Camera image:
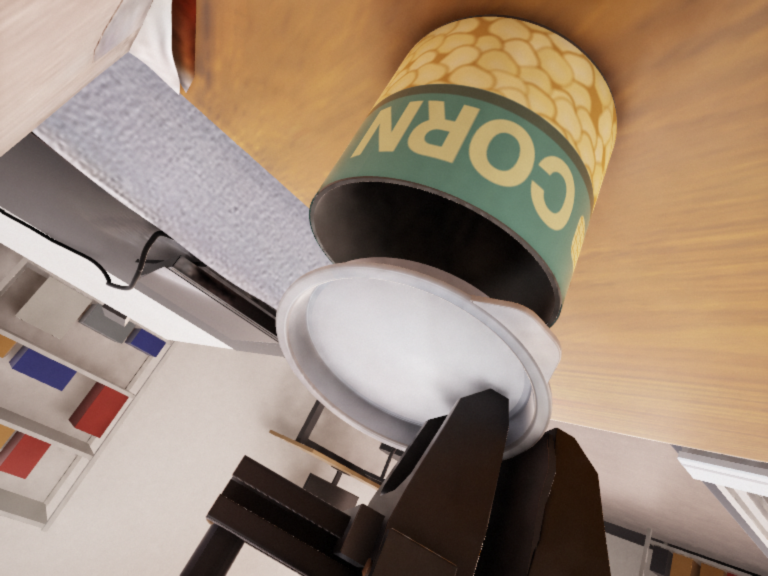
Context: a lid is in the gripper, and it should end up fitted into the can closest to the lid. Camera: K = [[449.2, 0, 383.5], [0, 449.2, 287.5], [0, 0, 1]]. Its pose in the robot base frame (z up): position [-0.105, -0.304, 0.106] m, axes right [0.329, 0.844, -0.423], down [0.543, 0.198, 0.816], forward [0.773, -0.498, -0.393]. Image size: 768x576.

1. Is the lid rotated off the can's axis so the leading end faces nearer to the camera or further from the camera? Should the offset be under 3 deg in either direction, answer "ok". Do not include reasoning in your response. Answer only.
Further
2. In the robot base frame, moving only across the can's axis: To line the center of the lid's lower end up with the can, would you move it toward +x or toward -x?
-x
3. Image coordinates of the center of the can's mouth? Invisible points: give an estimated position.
[425, 273]
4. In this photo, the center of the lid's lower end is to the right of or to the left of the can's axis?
Right
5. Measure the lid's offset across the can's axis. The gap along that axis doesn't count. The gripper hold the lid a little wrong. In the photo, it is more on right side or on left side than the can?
Right side
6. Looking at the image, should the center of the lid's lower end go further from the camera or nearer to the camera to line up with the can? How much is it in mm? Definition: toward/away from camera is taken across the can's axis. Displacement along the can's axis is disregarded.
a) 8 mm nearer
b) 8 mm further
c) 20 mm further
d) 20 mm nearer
a
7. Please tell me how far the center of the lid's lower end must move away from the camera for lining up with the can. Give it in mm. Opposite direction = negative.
-8
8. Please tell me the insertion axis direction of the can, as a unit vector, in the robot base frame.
[0.00, 0.00, -1.00]
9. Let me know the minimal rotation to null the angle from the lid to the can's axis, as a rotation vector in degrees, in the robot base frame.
[8, 18, 0]
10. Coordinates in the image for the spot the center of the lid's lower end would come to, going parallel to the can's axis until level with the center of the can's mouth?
[439, 295]
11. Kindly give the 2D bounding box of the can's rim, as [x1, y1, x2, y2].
[314, 182, 554, 339]
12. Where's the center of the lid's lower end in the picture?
[412, 353]
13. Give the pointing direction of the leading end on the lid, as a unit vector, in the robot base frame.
[0.30, -0.14, -0.94]
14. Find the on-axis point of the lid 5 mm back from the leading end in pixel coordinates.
[405, 369]
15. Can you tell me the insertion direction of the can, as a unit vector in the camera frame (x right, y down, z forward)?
[0.42, -0.82, 0.39]
